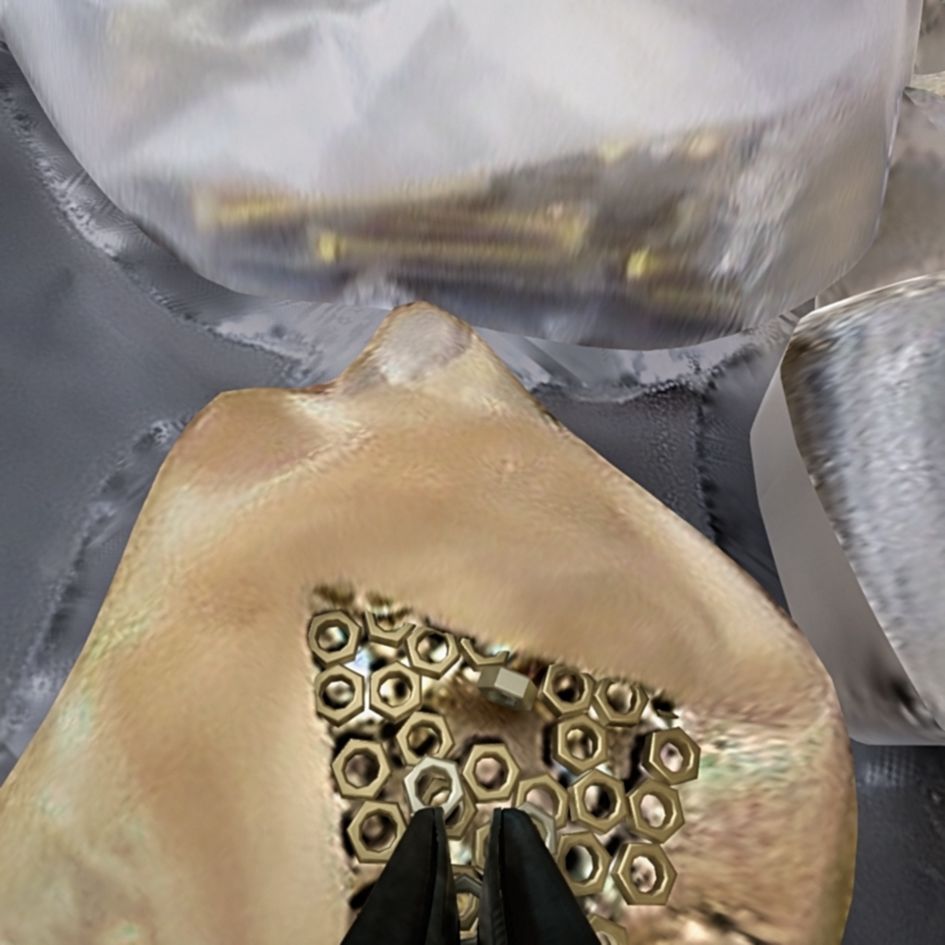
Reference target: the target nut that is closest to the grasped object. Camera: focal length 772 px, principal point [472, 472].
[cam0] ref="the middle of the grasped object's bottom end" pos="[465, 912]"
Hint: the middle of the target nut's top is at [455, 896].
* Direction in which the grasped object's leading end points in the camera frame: [0.00, 0.43, 0.91]
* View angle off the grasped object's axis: 4.6°

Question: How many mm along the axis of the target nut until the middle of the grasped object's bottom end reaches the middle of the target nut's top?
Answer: Hard to tell from nearly end-on: about 1 to 14 mm. A look from the side would settle it.
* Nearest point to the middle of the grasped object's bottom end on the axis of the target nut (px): [465, 896]
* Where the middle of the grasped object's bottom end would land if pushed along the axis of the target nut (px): [454, 911]

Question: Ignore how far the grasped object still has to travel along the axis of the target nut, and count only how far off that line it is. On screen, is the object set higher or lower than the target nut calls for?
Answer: lower

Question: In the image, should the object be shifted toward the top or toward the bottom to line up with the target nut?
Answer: Toward the top

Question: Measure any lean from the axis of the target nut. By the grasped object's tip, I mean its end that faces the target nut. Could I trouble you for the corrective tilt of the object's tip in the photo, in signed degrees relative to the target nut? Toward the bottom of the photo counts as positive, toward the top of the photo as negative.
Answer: +3.6°

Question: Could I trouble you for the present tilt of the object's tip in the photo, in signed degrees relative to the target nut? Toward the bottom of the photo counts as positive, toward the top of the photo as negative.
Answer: -3.6°
